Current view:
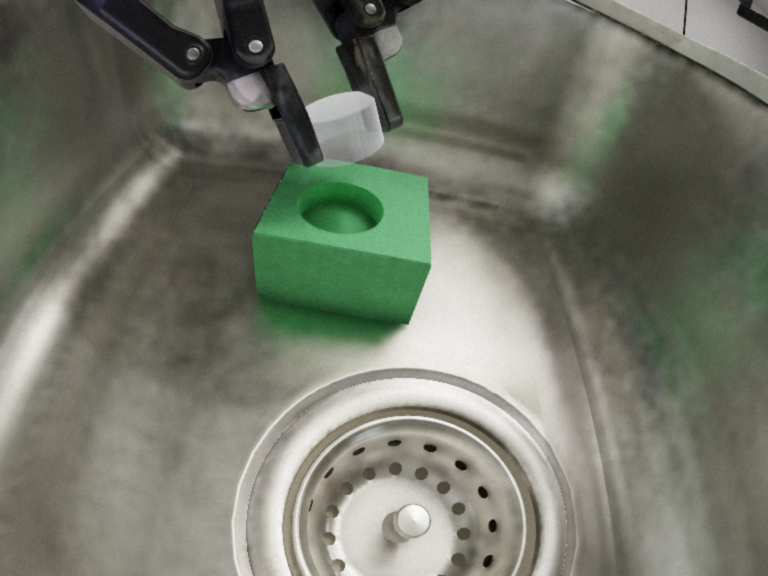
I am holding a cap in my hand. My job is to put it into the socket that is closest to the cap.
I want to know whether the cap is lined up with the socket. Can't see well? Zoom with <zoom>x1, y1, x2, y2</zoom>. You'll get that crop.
<zoom>210, 100, 450, 340</zoom>
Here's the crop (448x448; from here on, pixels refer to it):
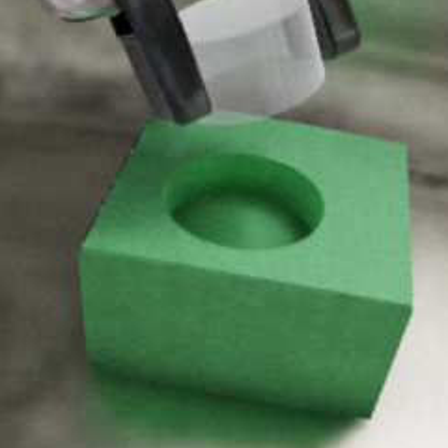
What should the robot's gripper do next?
Swing the cap's rear end 22 degrees right, pivoting on its leading end. Move the cap 13.4 mm to the near side. Then slide it straight in.
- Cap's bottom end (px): (254, 88)
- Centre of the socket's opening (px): (244, 197)
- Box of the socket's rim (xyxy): [162, 153, 324, 250]
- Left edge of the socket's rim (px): (163, 187)
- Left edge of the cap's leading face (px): (186, 103)
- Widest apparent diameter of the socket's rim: 163 px
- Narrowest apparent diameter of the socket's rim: 95 px
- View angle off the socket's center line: 54 degrees
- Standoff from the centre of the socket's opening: 18.6 mm
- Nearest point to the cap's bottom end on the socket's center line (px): (255, 119)
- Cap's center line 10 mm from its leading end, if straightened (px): (260, 44)
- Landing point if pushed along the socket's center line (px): (243, 161)
